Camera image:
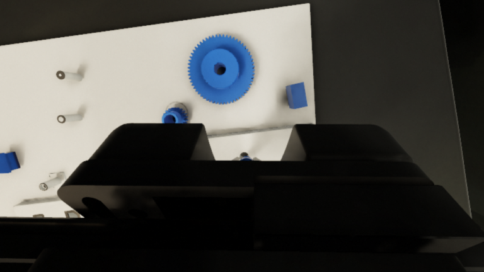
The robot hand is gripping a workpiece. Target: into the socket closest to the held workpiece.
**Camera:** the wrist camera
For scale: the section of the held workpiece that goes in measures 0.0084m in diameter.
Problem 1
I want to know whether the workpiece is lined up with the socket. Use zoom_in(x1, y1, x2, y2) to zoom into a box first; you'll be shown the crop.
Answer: zoom_in(200, 90, 300, 190)
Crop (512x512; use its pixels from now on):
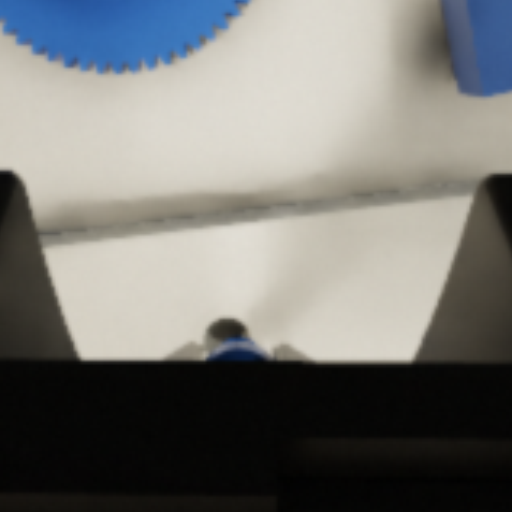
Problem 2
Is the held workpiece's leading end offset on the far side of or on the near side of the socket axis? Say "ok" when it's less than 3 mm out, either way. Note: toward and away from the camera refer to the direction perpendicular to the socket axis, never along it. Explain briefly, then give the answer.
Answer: Leading end at (238, 358), socket at (227, 340)
Gap along the axis ≈ 8.5 mm
Pushed straight in, it lands at (237, 344)
Its miss has a component of 3.9 px to the far side
Scale that way ≈ 4.94 px/mm
Offset = 3.9 / 4.94 = 0.8 mm
Answer: ok
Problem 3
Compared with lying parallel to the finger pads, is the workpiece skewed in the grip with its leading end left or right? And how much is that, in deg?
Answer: Hard to tell from this view: somewhere between 22 degrees left and 37 degrees right. I'd look again from closer, or from another side.
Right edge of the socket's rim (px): (250, 339)
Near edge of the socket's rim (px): (225, 318)
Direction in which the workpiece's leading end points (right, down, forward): [0.03, -0.05, 1.00]
